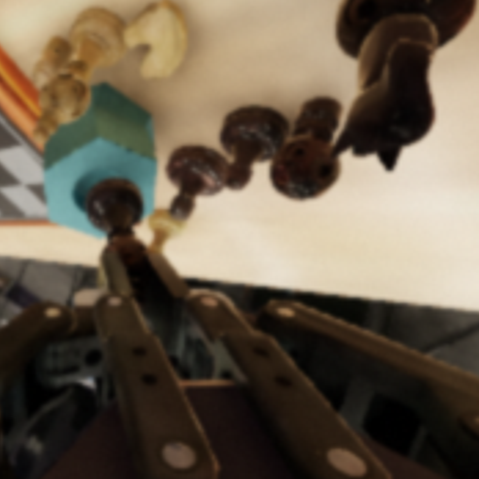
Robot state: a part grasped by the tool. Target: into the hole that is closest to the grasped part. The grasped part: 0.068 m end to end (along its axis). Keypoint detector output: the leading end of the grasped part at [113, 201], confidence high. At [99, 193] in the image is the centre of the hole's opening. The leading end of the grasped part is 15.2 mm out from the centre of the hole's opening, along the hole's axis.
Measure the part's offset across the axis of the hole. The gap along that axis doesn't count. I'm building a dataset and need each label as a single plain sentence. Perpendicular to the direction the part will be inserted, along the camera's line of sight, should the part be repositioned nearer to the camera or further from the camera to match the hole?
It should be repositioned further from the camera.

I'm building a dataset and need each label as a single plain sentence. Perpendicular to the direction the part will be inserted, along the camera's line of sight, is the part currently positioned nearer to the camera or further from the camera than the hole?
It is positioned nearer to the camera.
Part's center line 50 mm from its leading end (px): [127, 273]
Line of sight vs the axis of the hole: 36 deg
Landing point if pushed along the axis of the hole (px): [110, 184]
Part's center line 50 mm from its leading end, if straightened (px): [126, 275]
